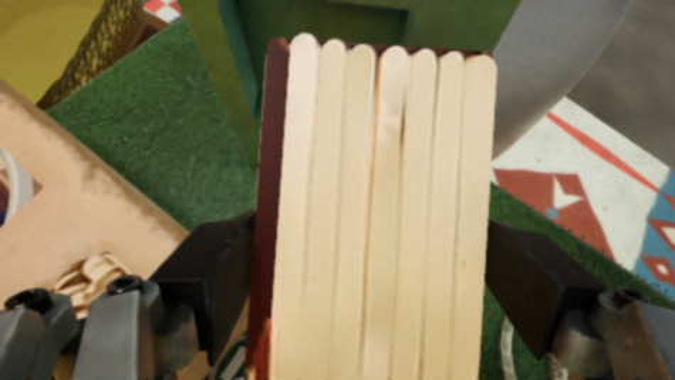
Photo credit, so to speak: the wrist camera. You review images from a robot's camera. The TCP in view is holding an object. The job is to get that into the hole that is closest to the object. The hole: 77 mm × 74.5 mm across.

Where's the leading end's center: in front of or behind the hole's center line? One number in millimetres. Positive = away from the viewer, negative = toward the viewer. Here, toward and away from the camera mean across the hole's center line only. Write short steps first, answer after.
Leading end at [373, 83], hole at [320, 74]
Gap along the axis ≈ 15.3 mm
Pushed straight in, it lands at [373, 56]
Its miss has a component of 23.1 px toward the viewer
Scale that way ≈ 1.69 px/mm
Offset = 23.1 / 1.69 = 13.7 mm
Answer: -13.7

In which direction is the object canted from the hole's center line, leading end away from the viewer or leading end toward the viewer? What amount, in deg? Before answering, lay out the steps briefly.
If it were straight, the object would be seen about 47° from end-on
It's seen about 69° from end-on
Its back end leans 69 - 47 = 22° away from the viewer, so its leading end points toward the viewer
Answer: Toward, 22 degrees

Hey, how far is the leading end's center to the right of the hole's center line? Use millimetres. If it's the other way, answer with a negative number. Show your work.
Leading end at [373, 83], hole at [320, 74]
Gap along the axis ≈ 15.3 mm
Pushed straight in, it lands at [373, 56]
Its miss has a component of 51.9 px to the right
Scale that way ≈ 2.19 px/mm
Offset = 51.9 / 2.19 = 23.7 mm
Answer: 23.7

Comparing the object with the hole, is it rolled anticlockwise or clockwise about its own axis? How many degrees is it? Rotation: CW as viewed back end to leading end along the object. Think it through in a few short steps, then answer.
Across its leading end, its midline runs from [282, 77] to [460, 88]
Matched to the hole, that would run from [281, 76] to [459, 89]
So it's rolled about 2° anticlockwise
Answer: Anticlockwise, 2 degrees

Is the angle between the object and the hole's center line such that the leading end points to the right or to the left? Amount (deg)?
Left, 1 degree
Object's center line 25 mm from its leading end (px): [370, 142]
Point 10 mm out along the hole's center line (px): [318, 91]
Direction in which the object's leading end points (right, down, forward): [0.04, -1.00, 0.01]
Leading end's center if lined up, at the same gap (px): [317, 100]
